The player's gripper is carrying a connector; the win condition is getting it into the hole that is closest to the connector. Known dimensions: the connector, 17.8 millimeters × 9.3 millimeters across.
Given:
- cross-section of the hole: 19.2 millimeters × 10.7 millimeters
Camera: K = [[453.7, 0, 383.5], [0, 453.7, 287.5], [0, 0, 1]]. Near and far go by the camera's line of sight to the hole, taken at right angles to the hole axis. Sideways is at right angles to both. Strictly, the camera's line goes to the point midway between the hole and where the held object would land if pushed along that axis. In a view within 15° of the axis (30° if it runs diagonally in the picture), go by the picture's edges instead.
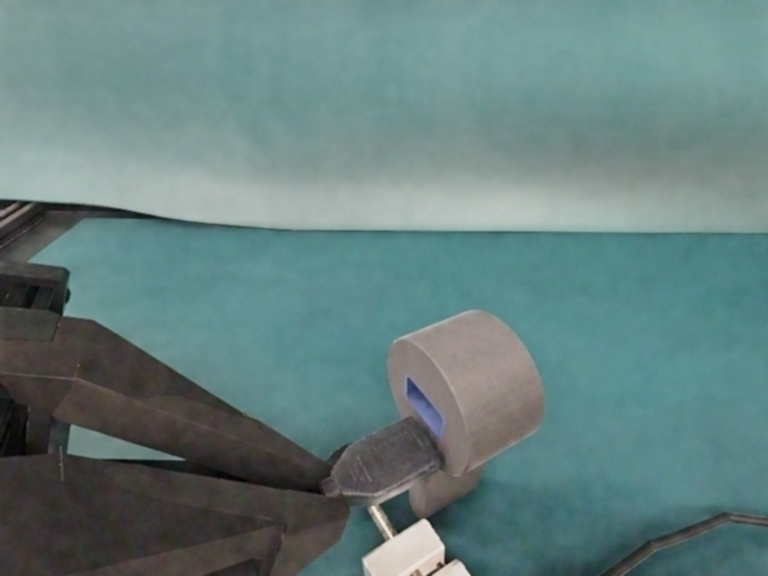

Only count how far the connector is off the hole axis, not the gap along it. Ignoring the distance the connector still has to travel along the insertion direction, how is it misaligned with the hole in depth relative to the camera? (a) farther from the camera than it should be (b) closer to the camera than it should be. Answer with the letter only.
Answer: a
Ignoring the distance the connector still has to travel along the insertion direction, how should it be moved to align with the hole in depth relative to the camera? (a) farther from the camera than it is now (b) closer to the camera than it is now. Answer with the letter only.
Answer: b
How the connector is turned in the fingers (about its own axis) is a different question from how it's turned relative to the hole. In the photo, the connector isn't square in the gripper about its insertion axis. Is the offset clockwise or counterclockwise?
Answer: Clockwise
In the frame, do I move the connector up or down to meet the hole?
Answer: up
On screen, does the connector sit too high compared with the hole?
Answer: No
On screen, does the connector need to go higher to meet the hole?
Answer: Yes
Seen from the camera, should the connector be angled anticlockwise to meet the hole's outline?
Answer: Yes
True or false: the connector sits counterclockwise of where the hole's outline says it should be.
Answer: False.
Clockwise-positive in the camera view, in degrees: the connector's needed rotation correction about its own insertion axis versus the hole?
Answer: -9°
